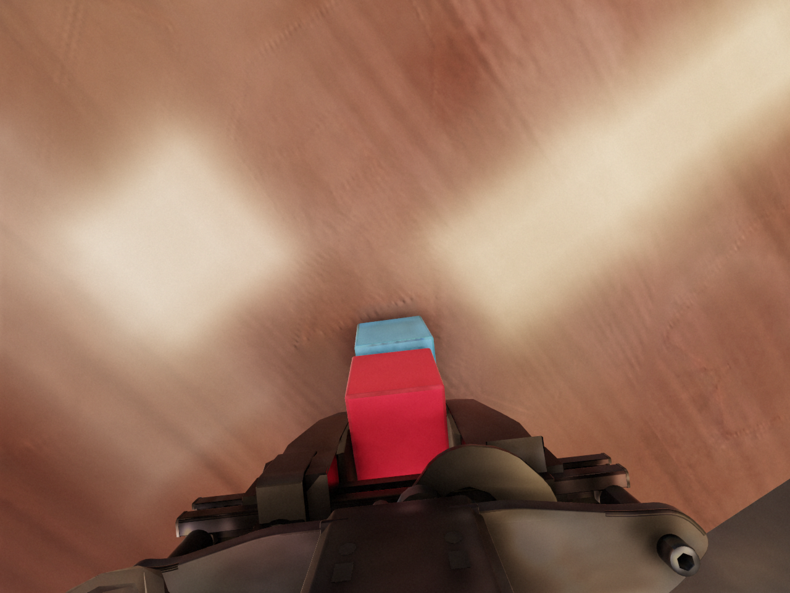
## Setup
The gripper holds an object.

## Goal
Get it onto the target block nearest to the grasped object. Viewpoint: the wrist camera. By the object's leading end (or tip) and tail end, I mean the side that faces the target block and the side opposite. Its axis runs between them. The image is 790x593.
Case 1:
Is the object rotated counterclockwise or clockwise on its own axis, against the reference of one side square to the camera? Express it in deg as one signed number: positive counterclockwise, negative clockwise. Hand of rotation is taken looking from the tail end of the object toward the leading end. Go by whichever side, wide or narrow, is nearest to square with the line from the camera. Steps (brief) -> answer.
Across its leading end, its midline runs from (362, 430) to (437, 422)
Square to the camera, that would run from (362, 429) to (437, 423)
So it's rolled about 2° counterclockwise
So: +2

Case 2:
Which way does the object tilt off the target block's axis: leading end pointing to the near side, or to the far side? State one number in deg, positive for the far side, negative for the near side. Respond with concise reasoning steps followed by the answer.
If it were straight, the object would be seen about 33° from end-on
It's seen about 33° from end-on
Its tail end leans 33 - 33 = 0°
So: 0

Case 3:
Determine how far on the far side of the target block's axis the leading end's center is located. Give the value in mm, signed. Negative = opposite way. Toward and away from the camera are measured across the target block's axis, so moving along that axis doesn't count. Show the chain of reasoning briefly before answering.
Leading end at (400, 426), target block at (403, 415)
Gap along the axis ≈ 1.5 mm
Pushed straight on, it lands at (399, 424)
Its miss has a component of 8.3 px to the far side
Scale that way ≈ 2.37 px/mm
Offset = 8.3 / 2.37 = 3.5 mm
So: +3.5

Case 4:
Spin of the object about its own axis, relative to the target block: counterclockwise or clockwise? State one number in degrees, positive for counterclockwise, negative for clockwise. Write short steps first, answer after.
Across its leading end, its midline runs from (362, 430) to (437, 422)
Matched to the target block, that would run from (362, 431) to (437, 421)
So it's rolled about 1° clockwise
So: -1

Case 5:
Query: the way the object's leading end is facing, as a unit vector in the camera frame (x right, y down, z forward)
[-0.03, -0.24, 0.97]

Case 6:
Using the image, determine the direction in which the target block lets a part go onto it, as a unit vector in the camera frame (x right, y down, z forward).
[-0.07, -0.23, 0.97]

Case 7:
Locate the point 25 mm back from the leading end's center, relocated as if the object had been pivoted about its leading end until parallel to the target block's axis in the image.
(406, 472)
